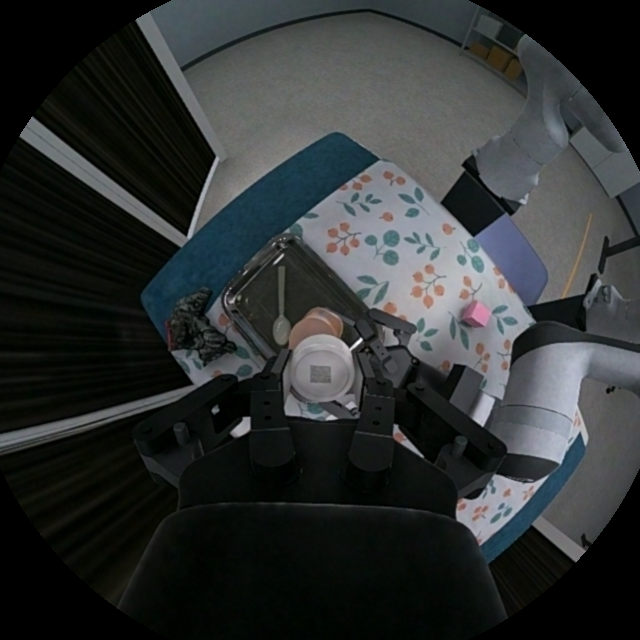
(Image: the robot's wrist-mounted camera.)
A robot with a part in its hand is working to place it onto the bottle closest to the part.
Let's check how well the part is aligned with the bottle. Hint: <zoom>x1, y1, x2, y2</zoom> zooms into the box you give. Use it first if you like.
<zoom>250, 290, 400, 440</zoom>
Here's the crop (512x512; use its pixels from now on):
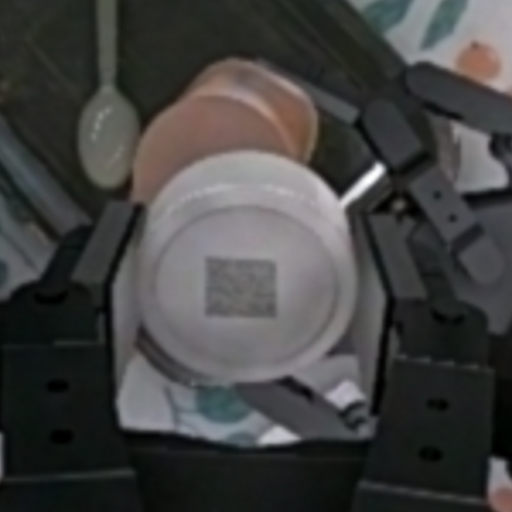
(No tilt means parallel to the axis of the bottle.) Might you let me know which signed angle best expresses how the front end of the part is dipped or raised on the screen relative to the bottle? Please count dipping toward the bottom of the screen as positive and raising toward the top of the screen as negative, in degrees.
-20°
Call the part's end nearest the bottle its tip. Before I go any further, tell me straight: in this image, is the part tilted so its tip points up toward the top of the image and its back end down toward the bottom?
Yes
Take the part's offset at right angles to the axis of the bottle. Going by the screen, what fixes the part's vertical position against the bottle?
Bring it higher
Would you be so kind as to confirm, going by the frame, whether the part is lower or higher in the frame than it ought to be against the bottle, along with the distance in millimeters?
Lower, 14.6 mm
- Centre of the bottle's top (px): (211, 175)
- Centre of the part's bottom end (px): (246, 249)
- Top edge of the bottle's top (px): (211, 94)
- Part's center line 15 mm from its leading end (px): (245, 284)
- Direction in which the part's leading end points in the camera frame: [0.02, -0.26, 0.96]
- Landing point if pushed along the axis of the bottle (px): (249, 239)
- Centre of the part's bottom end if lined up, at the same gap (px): (203, 175)
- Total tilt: 20°
